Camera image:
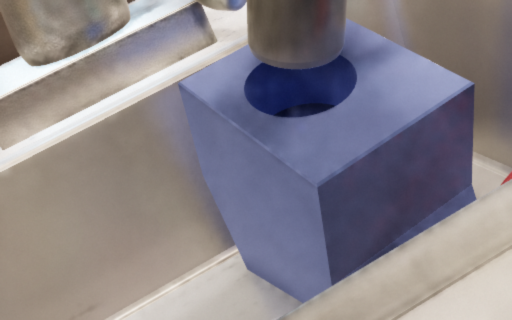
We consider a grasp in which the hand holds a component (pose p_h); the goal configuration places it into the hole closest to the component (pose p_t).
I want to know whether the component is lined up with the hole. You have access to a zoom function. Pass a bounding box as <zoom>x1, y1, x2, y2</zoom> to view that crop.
<zoom>230, 0, 430, 200</zoom>
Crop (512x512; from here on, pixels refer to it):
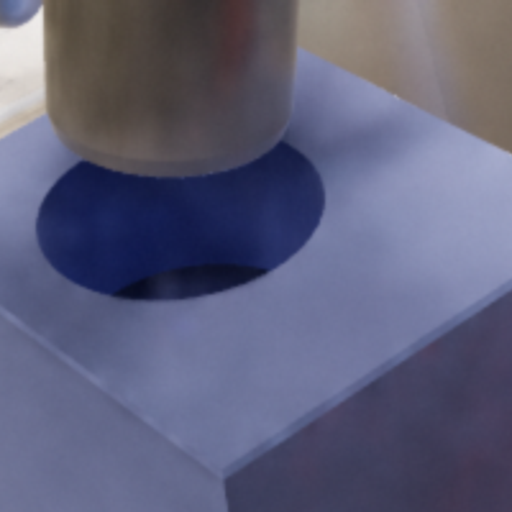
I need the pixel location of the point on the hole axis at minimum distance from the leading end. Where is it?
(173, 172)
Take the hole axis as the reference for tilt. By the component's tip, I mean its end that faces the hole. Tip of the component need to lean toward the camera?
No
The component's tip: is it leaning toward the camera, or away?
toward
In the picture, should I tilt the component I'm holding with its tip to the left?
No
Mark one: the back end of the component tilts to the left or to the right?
right
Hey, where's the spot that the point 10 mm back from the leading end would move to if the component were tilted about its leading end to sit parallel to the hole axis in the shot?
(158, 46)
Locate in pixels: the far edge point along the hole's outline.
(167, 128)
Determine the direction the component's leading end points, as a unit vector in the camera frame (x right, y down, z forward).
[0.02, 0.81, 0.59]
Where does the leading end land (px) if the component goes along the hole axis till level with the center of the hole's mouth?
(174, 156)
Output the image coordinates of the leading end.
(169, 120)
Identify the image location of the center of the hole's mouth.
(179, 208)
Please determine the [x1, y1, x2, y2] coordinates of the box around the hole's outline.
[36, 126, 325, 300]
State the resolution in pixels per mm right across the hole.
8.8
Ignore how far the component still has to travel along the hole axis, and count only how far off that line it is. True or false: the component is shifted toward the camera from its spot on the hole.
False
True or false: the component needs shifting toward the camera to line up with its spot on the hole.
True
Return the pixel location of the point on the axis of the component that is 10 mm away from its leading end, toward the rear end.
(170, 41)
